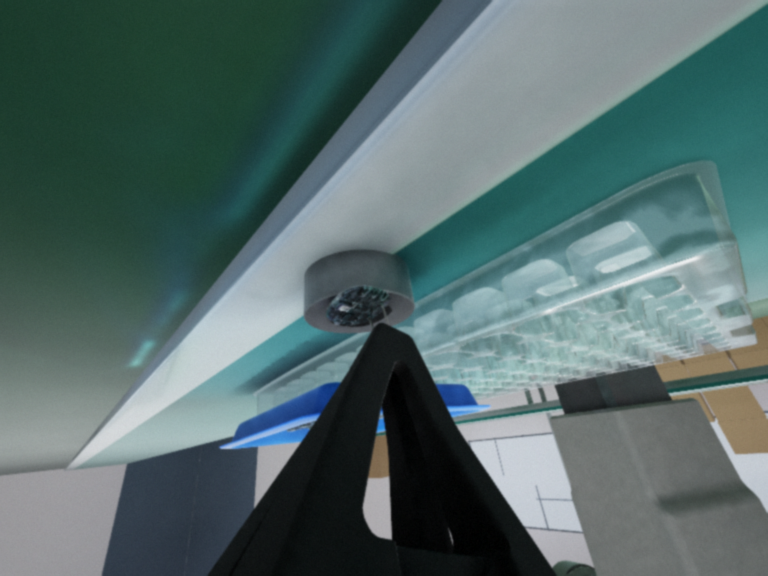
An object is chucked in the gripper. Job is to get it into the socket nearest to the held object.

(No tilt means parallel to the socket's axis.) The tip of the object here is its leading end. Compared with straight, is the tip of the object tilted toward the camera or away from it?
The tip is tilted 8° away from the camera.

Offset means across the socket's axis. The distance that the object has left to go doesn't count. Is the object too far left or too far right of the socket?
left

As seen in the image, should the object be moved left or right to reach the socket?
Right

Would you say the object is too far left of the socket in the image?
Yes

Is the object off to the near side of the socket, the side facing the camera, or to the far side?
near

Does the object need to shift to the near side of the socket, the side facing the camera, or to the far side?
far

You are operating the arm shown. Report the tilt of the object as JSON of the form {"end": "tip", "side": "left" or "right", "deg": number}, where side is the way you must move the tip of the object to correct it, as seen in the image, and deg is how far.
{"end": "tip", "side": "right", "deg": 5}
